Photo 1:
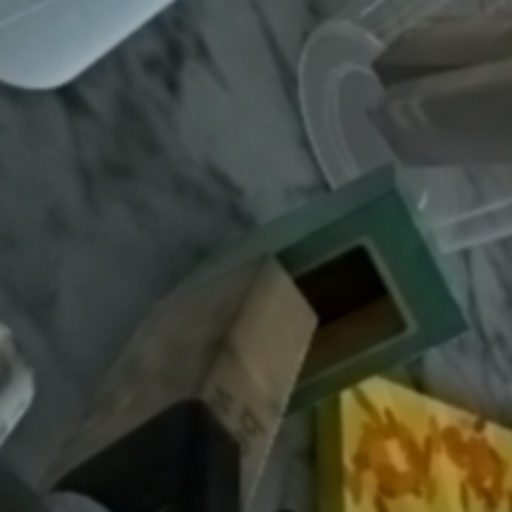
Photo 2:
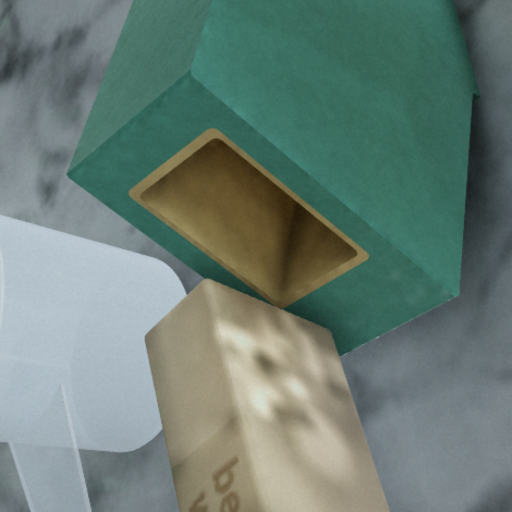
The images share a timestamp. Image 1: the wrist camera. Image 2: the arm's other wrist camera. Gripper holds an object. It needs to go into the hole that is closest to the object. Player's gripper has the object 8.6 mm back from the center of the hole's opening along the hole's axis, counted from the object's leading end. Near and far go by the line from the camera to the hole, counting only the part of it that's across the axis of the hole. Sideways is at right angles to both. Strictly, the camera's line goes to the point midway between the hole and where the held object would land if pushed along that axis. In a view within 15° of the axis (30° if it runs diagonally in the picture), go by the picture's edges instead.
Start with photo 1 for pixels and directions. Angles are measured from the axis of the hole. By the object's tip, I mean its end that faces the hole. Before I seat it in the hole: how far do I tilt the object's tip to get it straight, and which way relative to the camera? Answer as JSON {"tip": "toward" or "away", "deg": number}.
{"tip": "away", "deg": 22}
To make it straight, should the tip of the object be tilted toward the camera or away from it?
The tip should be tilted 22° away from the camera.
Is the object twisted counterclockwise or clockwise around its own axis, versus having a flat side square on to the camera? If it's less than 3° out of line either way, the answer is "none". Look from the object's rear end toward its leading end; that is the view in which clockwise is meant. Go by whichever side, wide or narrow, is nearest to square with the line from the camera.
clockwise
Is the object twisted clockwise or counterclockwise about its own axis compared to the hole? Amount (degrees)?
1° counterclockwise
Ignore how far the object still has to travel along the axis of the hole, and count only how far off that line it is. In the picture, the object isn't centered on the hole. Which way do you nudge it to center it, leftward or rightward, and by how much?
Rightward, 13.1 mm
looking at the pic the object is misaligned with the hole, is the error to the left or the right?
to the left
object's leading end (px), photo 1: (234, 310)
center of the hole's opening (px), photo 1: (315, 322)
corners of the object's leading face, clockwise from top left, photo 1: (153, 302), (270, 247), (320, 318), (203, 365)
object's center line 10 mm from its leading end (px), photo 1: (215, 347)
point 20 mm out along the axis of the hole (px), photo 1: (303, 360)
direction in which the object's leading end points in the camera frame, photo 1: [0.27, -0.57, 0.78]
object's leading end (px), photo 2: (238, 331)
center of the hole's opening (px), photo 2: (249, 225)
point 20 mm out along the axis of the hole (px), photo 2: (224, 332)
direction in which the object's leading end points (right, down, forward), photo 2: [-0.20, -0.78, 0.59]
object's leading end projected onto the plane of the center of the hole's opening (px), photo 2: (248, 288)
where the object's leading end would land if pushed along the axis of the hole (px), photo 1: (243, 296)
